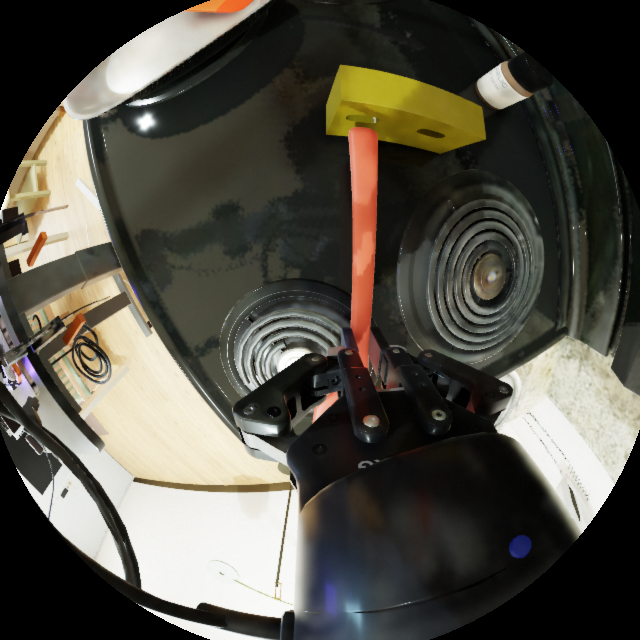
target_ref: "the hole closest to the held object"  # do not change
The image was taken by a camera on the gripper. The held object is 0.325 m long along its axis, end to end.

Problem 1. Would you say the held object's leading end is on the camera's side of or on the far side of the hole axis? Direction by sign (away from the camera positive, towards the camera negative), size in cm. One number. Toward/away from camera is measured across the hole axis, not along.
-0.2
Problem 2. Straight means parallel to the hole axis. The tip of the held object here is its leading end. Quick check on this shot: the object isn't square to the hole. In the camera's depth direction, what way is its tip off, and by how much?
Away from the camera, 3°
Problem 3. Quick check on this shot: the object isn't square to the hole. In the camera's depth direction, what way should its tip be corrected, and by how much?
Toward the camera, 3°
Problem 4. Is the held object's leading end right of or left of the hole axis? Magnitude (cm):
0.0 cm
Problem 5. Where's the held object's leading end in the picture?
(362, 128)
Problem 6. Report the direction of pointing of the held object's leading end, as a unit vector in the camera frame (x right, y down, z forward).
[0.00, -0.94, -0.34]
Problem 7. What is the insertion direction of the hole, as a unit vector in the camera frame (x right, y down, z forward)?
[0.00, -0.92, -0.40]
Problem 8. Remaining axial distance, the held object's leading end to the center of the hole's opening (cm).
0.9 cm
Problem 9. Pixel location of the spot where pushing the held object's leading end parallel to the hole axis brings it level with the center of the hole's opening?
(362, 117)
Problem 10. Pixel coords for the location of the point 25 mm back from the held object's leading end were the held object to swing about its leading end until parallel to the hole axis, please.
(363, 160)
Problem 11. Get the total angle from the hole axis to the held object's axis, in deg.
4
